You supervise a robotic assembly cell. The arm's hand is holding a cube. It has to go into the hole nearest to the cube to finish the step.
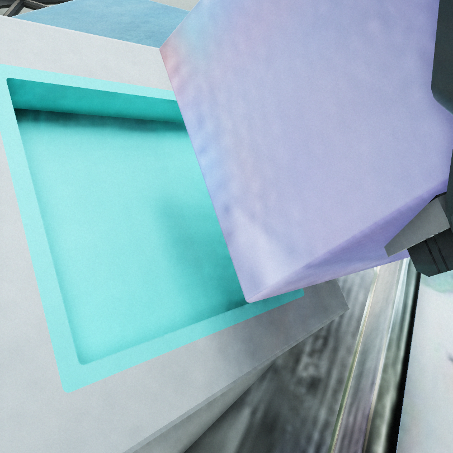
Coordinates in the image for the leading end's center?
(298, 164)

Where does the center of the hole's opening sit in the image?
(171, 197)

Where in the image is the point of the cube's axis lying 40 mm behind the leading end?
(399, 85)

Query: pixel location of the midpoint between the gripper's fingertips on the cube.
(361, 113)

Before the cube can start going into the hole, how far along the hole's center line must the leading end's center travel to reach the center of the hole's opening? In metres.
0.0312 m

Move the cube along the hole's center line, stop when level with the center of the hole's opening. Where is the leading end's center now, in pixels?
(227, 210)

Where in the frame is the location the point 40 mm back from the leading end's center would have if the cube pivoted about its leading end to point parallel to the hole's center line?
(408, 91)

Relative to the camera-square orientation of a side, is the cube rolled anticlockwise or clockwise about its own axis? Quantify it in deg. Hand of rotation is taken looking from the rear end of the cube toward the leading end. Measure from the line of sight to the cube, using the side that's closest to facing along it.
clockwise, 23°

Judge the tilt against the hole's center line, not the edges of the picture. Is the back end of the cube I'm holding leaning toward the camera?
Yes.

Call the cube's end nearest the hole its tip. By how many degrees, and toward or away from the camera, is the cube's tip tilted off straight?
4 degrees, away from the camera.

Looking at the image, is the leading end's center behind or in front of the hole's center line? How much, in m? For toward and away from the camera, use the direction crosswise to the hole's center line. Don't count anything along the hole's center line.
behind, 0.0158 m

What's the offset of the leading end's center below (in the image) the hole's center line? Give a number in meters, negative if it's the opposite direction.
0.0130

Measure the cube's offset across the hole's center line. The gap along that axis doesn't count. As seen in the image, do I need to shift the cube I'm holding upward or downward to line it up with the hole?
upward

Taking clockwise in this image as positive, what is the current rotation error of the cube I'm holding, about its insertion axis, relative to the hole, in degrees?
+4°

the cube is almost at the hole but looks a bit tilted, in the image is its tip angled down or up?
its tip is angled down.

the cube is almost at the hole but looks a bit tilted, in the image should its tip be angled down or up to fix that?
its tip should be angled up.
